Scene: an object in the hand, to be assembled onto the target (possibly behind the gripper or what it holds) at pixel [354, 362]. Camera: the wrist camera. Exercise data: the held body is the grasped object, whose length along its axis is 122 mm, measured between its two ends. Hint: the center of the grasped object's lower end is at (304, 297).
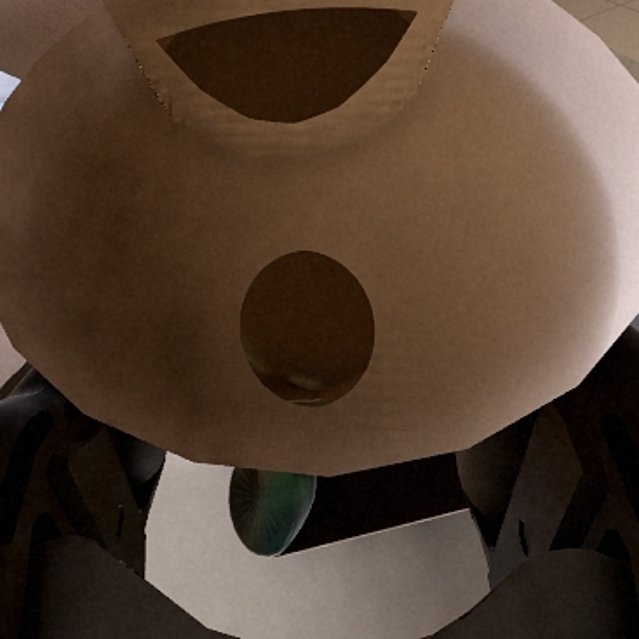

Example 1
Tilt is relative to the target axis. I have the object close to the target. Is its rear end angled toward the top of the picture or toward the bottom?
Bottom
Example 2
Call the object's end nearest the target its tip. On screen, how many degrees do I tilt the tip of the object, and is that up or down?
6°, down
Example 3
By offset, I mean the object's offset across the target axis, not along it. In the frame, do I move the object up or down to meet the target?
down
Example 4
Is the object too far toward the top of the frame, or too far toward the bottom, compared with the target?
Too far toward the top
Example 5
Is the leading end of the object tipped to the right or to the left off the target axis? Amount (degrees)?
14° left
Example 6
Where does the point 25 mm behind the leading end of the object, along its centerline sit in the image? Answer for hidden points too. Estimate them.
(303, 283)
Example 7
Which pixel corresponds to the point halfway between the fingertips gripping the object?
(301, 246)
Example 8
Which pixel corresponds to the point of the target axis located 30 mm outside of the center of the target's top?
(345, 355)
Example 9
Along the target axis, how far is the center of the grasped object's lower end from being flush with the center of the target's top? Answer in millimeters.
Can't tell exactly from nearly end-on: roughly 69 to 91 mm. A look from the side would help.
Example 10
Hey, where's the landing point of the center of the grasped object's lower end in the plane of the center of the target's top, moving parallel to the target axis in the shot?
(337, 334)
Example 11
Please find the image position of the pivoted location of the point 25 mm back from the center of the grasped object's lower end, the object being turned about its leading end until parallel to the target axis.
(285, 277)
